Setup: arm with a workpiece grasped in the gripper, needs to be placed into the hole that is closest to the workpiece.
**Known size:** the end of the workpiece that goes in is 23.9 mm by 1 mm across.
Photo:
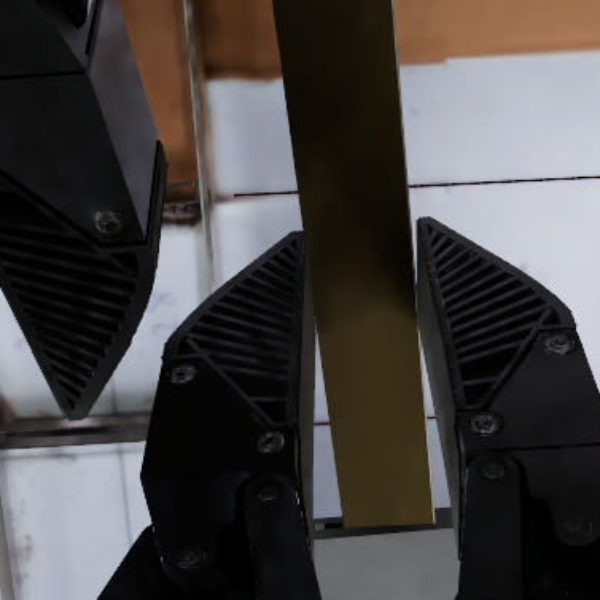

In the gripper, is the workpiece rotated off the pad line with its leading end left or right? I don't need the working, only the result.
right
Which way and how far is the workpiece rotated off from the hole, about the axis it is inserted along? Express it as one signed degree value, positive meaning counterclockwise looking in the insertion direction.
-5°
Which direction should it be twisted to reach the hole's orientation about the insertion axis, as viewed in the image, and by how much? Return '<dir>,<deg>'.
counterclockwise,5
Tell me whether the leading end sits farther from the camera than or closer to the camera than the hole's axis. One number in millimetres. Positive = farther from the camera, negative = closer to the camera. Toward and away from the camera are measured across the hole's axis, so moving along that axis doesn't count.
-5.8
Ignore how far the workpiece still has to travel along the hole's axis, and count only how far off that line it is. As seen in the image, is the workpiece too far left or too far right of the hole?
Too far right
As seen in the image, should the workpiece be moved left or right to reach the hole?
Left
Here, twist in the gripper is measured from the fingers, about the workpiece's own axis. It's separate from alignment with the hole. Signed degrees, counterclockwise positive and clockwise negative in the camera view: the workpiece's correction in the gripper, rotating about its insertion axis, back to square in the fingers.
5°
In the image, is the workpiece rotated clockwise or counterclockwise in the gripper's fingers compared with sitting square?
clockwise
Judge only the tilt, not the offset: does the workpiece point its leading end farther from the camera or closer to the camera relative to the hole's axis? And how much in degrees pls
8 deg closer
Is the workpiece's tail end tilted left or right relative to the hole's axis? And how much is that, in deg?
1 deg left
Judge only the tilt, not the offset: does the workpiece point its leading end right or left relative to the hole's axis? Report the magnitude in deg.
1 deg right
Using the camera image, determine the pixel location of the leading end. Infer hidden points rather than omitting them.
(389, 524)
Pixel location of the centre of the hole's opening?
(370, 522)
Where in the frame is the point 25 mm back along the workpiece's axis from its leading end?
(380, 443)
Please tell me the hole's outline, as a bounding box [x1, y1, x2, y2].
[323, 516, 416, 529]
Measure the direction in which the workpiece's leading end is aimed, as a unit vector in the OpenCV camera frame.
[0.09, 0.88, 0.46]
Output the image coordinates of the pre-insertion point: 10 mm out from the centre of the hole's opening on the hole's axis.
(367, 495)
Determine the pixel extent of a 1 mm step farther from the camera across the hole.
2.7
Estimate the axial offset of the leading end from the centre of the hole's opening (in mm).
4.4
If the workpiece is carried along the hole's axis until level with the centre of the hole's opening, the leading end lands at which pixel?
(390, 536)
